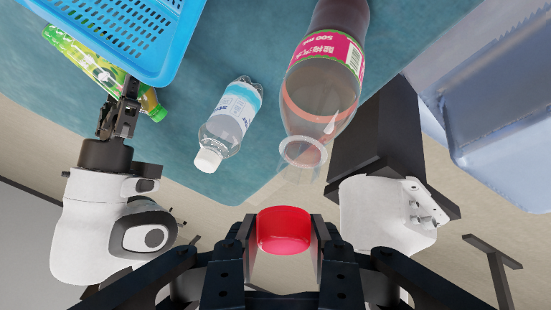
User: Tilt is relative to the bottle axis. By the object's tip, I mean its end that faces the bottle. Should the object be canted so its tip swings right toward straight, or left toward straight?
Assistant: Right
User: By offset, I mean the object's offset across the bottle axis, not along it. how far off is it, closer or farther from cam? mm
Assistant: farther, 13.1 mm
